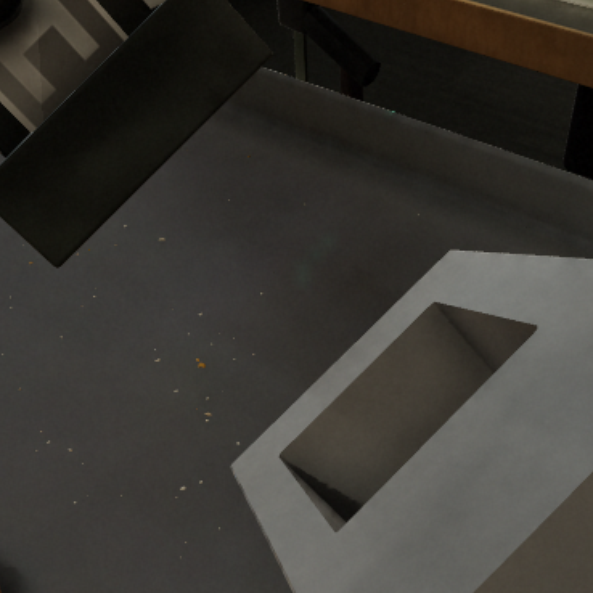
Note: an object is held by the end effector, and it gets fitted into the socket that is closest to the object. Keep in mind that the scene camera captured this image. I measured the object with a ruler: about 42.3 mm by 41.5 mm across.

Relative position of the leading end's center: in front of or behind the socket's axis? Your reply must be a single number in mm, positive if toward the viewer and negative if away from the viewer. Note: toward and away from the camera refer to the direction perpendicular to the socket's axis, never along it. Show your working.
Leading end at [158, 169], socket at [392, 399]
Gap along the axis ≈ 54.5 mm
Pushed straight in, it lands at [379, 406]
Its miss has a component of 3.5 px away from the viewer
Scale that way ≈ 2.06 px/mm
Offset = 3.5 / 2.06 = 1.7 mm
Answer: -1.7

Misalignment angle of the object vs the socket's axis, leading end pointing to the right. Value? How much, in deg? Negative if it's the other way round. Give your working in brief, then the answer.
Leading end at [158, 169]
20 mm back along its center line: [60, 67]
If it were straight, that would be at [62, 65]
The difference has a component of 2.9 px to the left
At about 6.71 px/mm, that's 2.9 / 6.71 = 0.4 mm
Its tail end leans asin(0.4 / 20) = 1° that way, so its leading end points to the right
Answer: +1

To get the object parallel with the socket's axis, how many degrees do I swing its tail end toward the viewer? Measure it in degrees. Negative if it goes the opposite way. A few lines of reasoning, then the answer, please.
Leading end at [158, 169]
20 mm back along its center line: [60, 67]
If it were straight, that would be at [62, 65]
The difference has a component of 0.3 px toward the viewer
At about 1.16 px/mm, that's 0.3 / 1.16 = 0.3 mm
Its tail end leans asin(0.3 / 20) = 1° that way, so its leading end points away from the viewer
Answer: -1

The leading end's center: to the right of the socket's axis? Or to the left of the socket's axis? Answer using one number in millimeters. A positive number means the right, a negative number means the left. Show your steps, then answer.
Leading end at [158, 169], socket at [392, 399]
Gap along the axis ≈ 54.5 mm
Pushed straight in, it lands at [379, 406]
Its miss has a component of 14.0 px to the left
Scale that way ≈ 5.67 px/mm
Offset = 14.0 / 5.67 = 2.5 mm
Answer: -2.5

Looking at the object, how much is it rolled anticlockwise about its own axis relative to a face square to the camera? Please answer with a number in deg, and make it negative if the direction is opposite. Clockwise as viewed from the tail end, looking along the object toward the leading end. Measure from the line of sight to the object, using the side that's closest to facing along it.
+5

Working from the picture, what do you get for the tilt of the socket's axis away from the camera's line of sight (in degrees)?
69

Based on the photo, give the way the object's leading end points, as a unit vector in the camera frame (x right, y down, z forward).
[0.67, 0.67, 0.33]

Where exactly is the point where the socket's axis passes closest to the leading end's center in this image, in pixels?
[170, 158]
